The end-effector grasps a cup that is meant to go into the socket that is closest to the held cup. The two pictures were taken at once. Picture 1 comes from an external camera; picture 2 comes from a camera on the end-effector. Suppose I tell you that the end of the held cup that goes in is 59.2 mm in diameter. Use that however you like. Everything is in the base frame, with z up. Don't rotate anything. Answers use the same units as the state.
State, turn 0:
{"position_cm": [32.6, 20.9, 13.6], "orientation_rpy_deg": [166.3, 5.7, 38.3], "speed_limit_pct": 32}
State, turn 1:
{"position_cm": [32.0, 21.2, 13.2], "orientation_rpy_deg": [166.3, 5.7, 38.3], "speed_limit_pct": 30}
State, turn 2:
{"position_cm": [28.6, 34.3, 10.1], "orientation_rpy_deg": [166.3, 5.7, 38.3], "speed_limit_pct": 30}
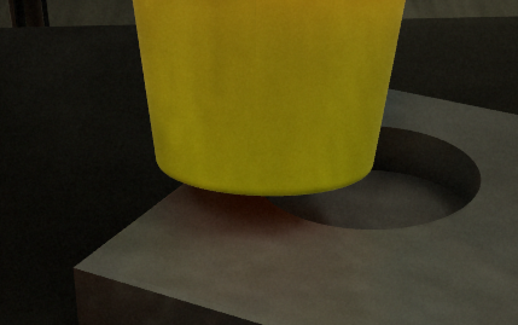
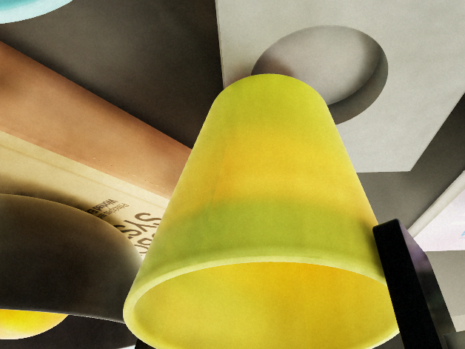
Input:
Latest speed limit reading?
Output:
30%
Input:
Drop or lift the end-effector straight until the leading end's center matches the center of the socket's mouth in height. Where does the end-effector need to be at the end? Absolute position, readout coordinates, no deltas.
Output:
[28.6, 34.3, 9.5]
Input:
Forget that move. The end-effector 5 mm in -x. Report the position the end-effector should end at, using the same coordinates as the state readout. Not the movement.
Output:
[28.1, 34.3, 10.1]
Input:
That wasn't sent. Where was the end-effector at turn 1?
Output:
[32.0, 21.2, 13.2]
